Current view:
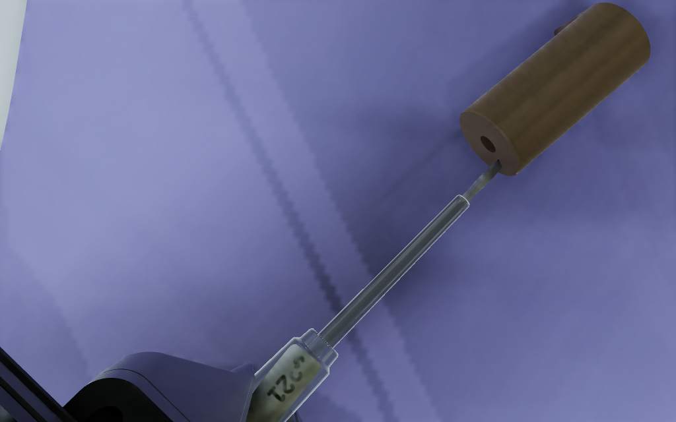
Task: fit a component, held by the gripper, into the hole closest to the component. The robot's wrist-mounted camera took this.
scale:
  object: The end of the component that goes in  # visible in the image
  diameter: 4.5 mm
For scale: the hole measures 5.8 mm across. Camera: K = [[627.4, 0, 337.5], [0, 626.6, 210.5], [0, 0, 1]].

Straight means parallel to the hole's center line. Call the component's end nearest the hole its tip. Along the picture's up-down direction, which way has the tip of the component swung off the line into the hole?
Upward

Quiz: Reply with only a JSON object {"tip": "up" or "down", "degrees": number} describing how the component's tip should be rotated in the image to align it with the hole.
{"tip": "down", "degrees": 5}

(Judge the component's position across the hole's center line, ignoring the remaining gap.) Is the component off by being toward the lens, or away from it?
Toward the lens, 4.2 mm.

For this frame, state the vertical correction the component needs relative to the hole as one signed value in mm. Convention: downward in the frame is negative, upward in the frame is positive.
+6.1 mm
